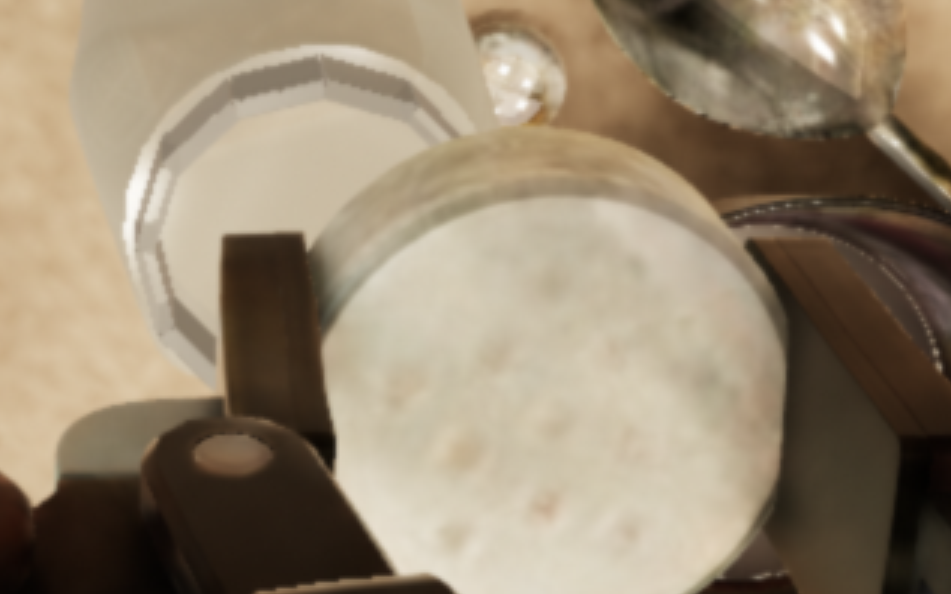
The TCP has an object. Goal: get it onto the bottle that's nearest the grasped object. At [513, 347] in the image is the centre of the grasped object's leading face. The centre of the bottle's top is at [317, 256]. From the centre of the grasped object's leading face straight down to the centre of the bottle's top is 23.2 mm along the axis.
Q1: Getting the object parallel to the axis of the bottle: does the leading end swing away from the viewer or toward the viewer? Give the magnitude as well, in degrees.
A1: 0°

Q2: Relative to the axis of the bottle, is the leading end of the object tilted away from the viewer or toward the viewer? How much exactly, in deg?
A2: 0°

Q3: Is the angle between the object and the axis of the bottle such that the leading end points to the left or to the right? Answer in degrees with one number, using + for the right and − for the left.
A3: -1
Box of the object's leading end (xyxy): [275, 122, 751, 555]
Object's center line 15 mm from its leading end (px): [545, 423]
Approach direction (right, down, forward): [0.00, -0.30, 0.95]
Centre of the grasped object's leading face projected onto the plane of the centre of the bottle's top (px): [474, 252]
